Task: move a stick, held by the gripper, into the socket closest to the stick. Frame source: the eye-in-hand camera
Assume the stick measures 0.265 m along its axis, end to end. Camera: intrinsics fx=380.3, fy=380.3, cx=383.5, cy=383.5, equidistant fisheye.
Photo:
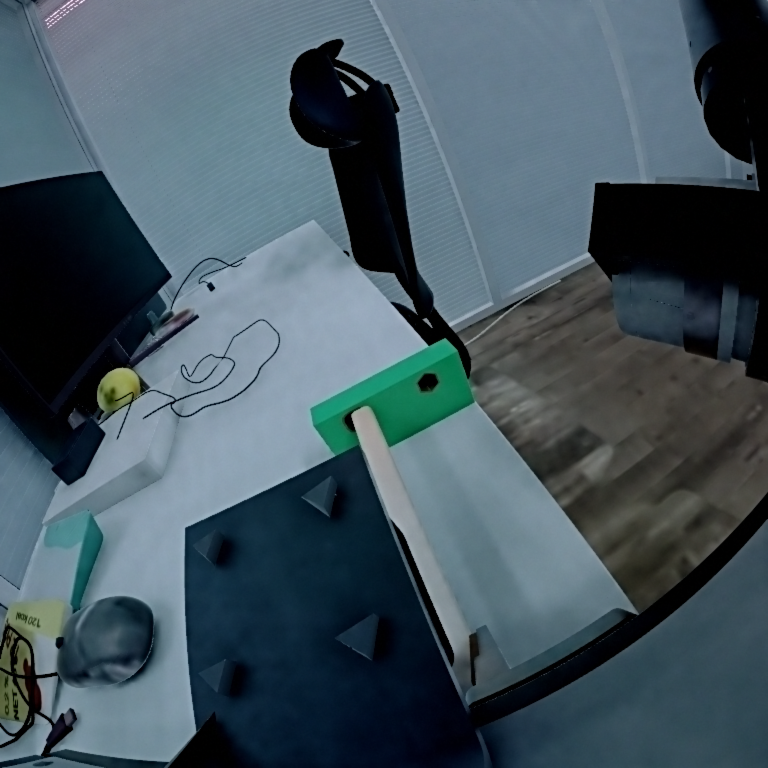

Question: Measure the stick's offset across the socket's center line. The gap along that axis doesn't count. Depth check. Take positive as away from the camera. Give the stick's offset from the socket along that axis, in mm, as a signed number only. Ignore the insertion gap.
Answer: -2.8

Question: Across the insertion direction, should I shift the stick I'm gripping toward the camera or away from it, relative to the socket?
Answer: I should shift it away from the camera.

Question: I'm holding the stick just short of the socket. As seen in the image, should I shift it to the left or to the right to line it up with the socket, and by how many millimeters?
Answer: To the left, 3.8 mm
